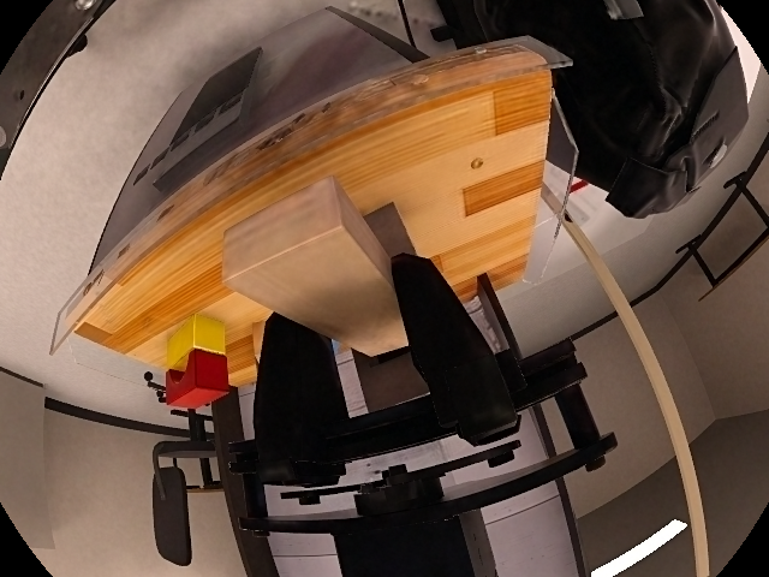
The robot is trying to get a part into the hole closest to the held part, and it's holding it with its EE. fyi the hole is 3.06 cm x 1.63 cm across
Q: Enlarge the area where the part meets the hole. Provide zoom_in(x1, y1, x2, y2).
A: zoom_in(220, 130, 500, 410)
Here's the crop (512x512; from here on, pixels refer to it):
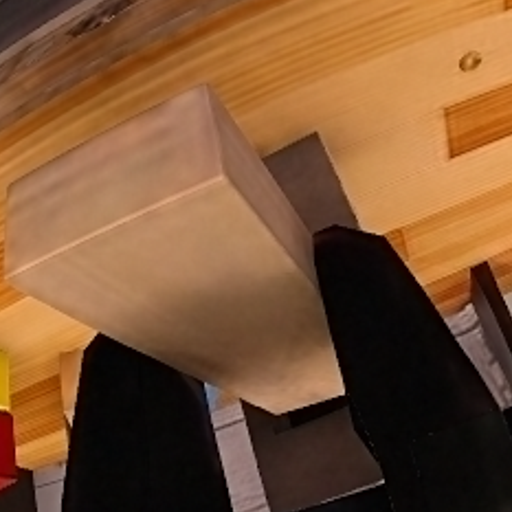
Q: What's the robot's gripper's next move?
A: Swing the part's rear end 4° left and 4° up in the image, pivoting on its leading end. Twist it 5° counterclockwise, as seen from its rear end. Move the part 1.7 mm left and 2.4 mm down in the image. Then guide it straight in.
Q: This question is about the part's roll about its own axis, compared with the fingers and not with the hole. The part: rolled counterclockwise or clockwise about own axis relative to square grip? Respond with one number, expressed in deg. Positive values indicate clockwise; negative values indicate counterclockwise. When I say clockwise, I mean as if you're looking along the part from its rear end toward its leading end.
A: 3
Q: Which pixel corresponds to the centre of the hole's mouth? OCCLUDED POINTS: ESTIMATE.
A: (320, 383)
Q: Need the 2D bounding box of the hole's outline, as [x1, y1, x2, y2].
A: [258, 330, 387, 435]
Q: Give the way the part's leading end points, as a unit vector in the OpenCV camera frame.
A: [0.30, 0.34, 0.89]
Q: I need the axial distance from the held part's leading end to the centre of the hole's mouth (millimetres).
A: 1.7
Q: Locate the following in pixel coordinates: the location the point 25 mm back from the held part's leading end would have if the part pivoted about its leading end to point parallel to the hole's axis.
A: (284, 340)
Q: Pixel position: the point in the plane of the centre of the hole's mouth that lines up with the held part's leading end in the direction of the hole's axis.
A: (326, 373)
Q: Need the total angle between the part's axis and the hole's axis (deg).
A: 6
